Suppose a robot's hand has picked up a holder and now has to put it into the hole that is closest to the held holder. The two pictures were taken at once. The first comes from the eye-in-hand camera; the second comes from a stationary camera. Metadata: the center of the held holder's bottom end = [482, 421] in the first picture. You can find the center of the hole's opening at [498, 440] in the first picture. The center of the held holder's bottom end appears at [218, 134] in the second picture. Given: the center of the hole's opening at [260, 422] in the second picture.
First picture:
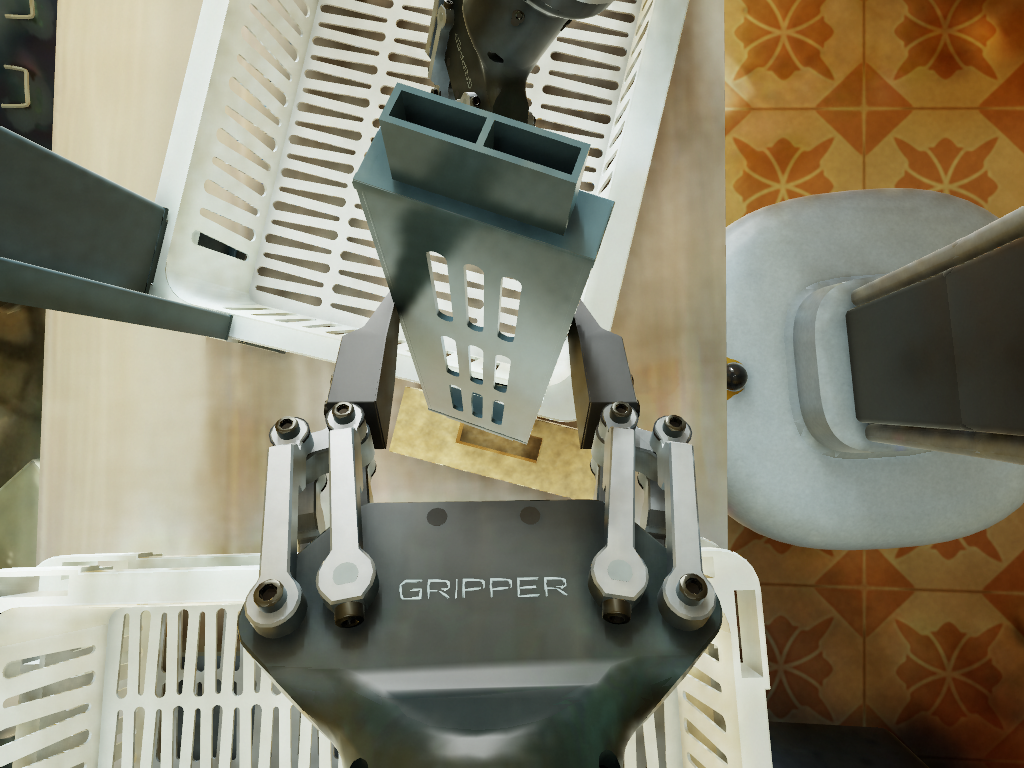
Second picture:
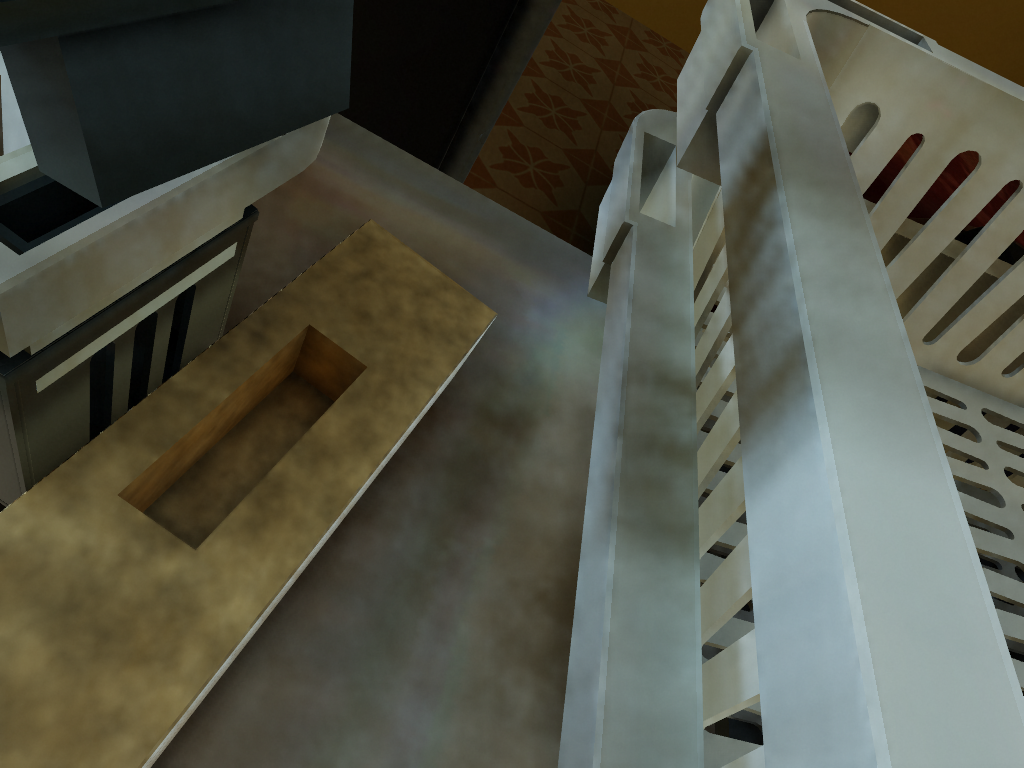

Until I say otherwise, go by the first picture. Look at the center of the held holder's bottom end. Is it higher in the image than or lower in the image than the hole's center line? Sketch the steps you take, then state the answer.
Leading end at [482, 421], hole at [498, 440]
Gap along the axis ≈ 69.2 mm
Pushed straight in, it lands at [492, 419]
Its miss has a component of 21.2 px toward the top of the picture
Scale that way ≈ 1.51 px/mm
Offset = 21.2 / 1.51 = 14.0 mm
So: higher
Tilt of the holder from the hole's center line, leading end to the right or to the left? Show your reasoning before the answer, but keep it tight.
Leading end at [482, 421]
50 mm back along its center line: [482, 397]
If it were straight, that would be at [471, 423]
The difference has a component of 10.2 px to the right
At about 2.12 px/mm, that's 10.2 / 2.12 = 4.8 mm
Its back end leans asin(4.8 / 50) = 6° that way, so its leading end points to the left
So: left
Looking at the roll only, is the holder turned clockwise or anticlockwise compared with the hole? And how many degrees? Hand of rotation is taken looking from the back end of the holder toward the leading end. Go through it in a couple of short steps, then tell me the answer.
Across its leading end, its midline runs from [449, 410] to [515, 433]
Matched to the hole, that would run from [448, 412] to [516, 430]
So it's rolled about 5° clockwise
So: clockwise, 5°
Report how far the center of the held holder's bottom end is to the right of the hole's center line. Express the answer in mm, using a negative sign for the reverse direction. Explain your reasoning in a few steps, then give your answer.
Leading end at [482, 421], hole at [498, 440]
Gap along the axis ≈ 69.2 mm
Pushed straight in, it lands at [492, 419]
Its miss has a component of 6.5 px to the left
Scale that way ≈ 1.5 px/mm
Offset = 6.5 / 1.5 = 4.3 mm
So: -4.3
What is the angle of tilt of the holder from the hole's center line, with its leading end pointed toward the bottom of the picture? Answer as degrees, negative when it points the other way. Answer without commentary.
+15
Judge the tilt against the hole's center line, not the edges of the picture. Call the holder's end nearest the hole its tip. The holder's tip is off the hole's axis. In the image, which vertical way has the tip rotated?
Down
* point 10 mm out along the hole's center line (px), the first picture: [497, 441]
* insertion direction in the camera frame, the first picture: [0.05, 0.04, 1.00]
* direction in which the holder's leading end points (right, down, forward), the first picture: [-0.05, 0.29, 0.96]
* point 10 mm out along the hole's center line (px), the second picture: [267, 398]
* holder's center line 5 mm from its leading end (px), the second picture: [213, 94]
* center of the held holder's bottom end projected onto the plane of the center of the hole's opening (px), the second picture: [183, 409]
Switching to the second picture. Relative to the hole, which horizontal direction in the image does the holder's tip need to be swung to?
Left
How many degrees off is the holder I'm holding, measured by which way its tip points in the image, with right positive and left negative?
12°
